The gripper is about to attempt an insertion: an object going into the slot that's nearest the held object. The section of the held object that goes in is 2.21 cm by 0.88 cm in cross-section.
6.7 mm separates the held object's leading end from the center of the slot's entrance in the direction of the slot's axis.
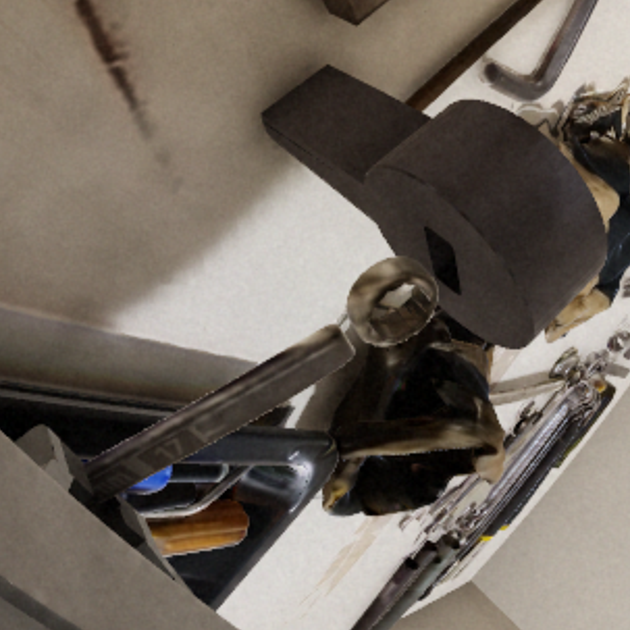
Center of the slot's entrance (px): [443, 262]
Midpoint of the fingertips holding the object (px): [69, 483]
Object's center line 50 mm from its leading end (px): [251, 387]
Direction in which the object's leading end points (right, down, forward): [0.85, -0.52, 0.04]
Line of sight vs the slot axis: 71°
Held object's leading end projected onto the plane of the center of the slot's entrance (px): [451, 259]
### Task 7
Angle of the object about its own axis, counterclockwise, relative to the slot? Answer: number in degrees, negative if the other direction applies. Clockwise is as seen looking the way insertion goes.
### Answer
10
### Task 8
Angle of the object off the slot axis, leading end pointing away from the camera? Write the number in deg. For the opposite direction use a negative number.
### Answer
-8
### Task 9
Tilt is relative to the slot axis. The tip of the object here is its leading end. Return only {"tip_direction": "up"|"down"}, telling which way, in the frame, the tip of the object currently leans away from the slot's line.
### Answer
{"tip_direction": "down"}
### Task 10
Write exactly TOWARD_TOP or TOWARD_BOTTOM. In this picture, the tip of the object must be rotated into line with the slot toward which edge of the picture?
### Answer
TOWARD_TOP
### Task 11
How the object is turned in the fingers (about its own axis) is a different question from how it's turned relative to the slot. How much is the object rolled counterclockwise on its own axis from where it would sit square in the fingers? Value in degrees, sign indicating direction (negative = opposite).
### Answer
-10
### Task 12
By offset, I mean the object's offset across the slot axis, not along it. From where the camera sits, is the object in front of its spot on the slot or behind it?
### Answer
in front
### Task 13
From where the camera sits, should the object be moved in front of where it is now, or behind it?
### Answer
behind
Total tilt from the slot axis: 13°
